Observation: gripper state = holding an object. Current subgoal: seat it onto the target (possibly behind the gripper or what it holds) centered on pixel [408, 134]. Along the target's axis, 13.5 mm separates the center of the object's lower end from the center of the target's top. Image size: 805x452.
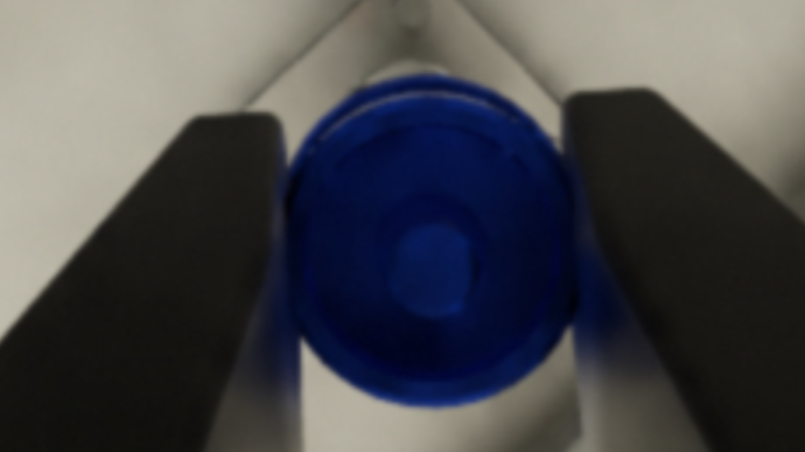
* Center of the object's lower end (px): (426,221)
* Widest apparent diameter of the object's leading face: 296 px
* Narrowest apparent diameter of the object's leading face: 292 px
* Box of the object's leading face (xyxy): [280, 74, 574, 368]
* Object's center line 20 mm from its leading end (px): (432,266)
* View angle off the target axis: 3°
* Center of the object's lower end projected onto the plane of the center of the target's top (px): (423,225)
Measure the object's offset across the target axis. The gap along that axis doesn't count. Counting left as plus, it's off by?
-0.8 mm
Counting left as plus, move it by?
0.8 mm
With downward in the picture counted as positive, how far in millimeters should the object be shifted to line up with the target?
-5.1 mm
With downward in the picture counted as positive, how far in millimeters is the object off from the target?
+5.1 mm
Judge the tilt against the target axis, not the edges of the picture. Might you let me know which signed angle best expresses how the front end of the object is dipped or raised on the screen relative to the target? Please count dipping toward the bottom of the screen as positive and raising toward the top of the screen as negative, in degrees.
-6°
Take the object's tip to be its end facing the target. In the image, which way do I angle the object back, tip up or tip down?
Tip down
